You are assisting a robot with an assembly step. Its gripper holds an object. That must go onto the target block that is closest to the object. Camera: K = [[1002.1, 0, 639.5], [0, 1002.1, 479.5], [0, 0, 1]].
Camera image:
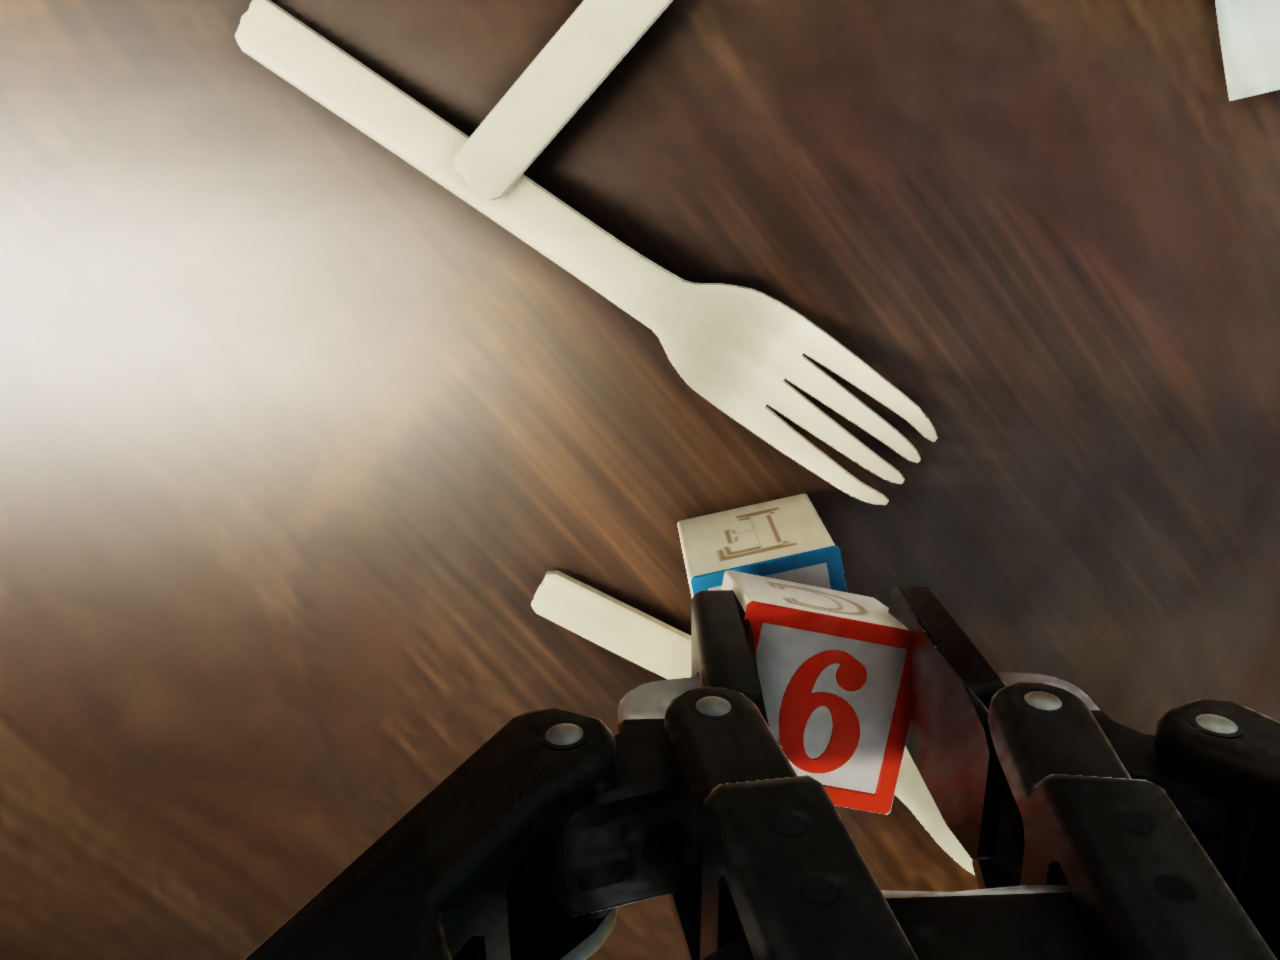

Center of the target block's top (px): (775, 629)
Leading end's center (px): (784, 660)
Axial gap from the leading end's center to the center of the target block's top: 7.6 mm
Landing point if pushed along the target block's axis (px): (778, 641)
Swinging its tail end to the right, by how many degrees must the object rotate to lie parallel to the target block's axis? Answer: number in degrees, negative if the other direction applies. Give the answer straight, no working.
-4
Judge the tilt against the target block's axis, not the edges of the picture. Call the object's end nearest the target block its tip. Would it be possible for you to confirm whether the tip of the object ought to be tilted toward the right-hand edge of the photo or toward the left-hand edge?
It ought to be tilted toward the right-hand edge.
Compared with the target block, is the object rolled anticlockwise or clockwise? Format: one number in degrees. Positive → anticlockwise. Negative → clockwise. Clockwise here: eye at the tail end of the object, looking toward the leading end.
-24
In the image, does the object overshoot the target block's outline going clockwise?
Yes.
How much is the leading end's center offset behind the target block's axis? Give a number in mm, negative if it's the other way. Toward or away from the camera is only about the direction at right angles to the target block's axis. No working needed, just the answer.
2.6
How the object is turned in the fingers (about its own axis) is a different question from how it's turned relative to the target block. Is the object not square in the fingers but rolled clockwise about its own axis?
Yes
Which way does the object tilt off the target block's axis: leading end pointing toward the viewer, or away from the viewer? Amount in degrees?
Away, 13°
